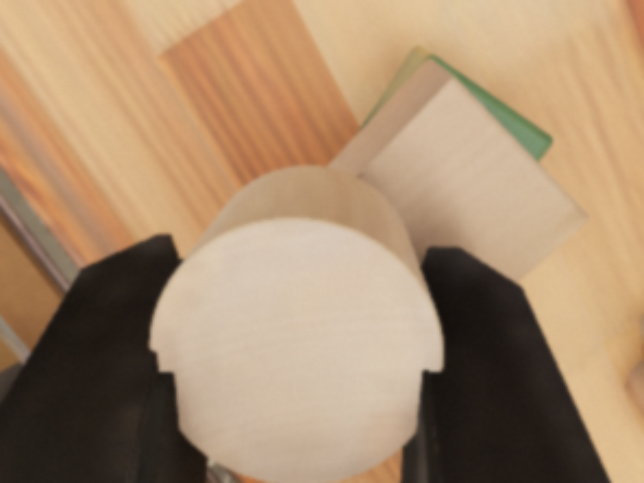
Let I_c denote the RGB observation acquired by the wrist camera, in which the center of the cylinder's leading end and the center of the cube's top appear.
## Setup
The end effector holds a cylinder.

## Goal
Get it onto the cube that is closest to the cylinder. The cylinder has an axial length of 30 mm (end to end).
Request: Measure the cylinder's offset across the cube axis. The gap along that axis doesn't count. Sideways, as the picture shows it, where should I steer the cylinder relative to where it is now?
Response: Further right
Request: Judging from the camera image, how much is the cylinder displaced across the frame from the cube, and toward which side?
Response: 20.8 mm toward the left
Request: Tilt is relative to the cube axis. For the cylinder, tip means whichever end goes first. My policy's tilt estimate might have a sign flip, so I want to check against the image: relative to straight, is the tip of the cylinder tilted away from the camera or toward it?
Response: The tip is tilted away from the camera.
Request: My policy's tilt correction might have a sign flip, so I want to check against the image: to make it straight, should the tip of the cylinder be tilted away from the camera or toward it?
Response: The tip should be tilted toward the camera.
